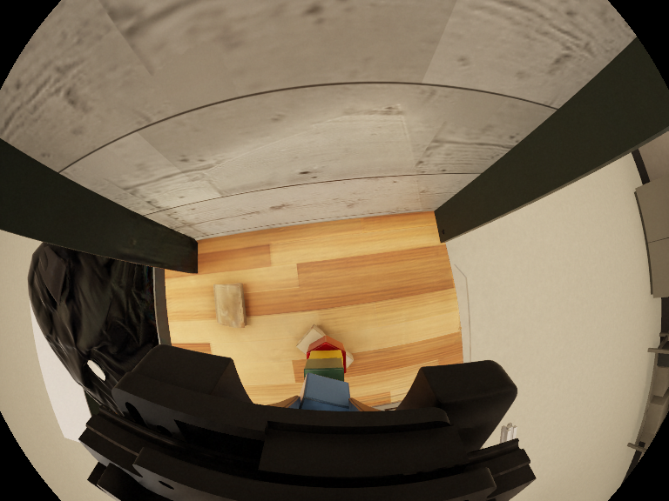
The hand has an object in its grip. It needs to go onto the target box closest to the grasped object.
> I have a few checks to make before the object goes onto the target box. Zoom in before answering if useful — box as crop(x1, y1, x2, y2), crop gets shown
crop(280, 350, 380, 450)
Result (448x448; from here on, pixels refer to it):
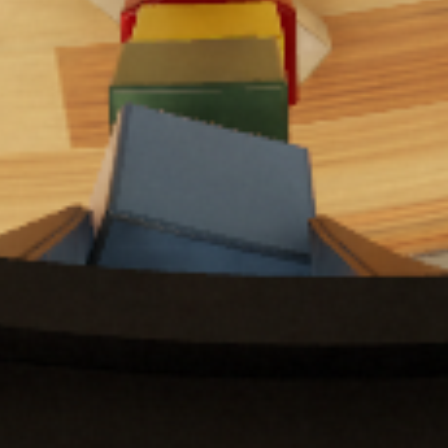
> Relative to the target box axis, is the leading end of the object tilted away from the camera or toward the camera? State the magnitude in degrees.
14° toward
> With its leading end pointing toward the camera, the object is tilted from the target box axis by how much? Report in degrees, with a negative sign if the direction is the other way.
14
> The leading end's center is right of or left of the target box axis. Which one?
Left
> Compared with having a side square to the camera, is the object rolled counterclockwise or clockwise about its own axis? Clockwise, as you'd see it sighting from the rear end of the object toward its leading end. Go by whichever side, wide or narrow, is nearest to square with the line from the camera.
Clockwise
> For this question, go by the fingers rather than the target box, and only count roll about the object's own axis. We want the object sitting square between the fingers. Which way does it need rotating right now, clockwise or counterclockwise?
It needs rotating counterclockwise, by 15°.
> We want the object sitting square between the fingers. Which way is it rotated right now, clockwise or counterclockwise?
Right now it's rotated clockwise, by 15°.
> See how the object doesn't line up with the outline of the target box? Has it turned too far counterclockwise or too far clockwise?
clockwise
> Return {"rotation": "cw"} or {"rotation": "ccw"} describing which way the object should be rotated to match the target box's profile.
{"rotation": "ccw"}
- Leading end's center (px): (188, 199)
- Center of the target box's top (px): (200, 165)
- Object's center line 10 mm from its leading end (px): (186, 239)
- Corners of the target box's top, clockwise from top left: (106, 86), (287, 82), (291, 237), (115, 241)
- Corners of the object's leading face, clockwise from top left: (123, 97), (311, 145), (248, 288), (72, 245)
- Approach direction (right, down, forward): [-0.03, 0.15, 0.99]
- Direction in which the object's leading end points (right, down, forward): [-0.01, -0.09, 1.00]
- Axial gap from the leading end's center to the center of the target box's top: 14 mm
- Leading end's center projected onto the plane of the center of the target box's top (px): (190, 167)
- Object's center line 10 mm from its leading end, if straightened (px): (187, 225)
